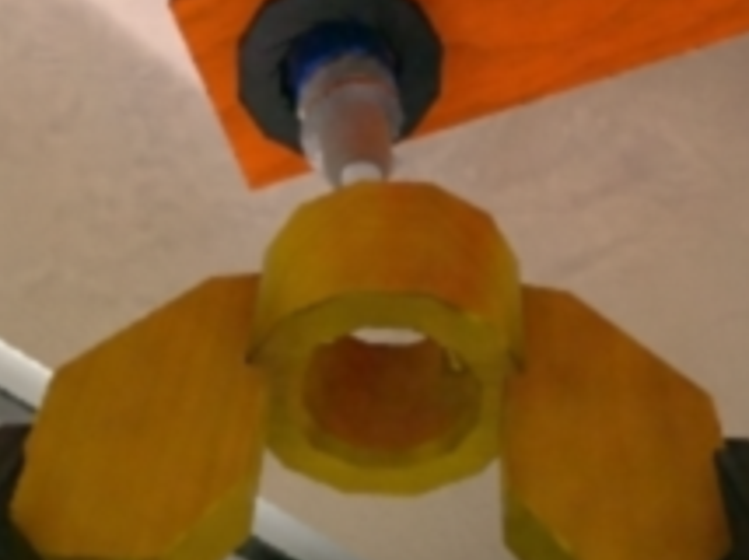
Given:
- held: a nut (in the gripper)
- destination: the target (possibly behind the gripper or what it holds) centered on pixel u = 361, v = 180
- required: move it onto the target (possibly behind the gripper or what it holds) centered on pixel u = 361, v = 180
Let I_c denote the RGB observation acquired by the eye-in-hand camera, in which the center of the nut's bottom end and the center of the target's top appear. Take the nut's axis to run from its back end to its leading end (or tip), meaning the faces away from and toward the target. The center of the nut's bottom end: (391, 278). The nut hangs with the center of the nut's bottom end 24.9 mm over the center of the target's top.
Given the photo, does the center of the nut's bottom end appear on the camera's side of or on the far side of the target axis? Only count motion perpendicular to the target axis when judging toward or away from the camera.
camera's side

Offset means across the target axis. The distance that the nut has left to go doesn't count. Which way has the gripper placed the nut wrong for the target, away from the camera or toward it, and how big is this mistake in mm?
Toward the camera, 6 mm.
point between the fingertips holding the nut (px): (382, 492)
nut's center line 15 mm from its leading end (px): (384, 411)
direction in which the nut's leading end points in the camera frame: [0.00, -0.48, 0.88]
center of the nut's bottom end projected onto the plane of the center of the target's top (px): (363, 130)
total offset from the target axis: 6 mm
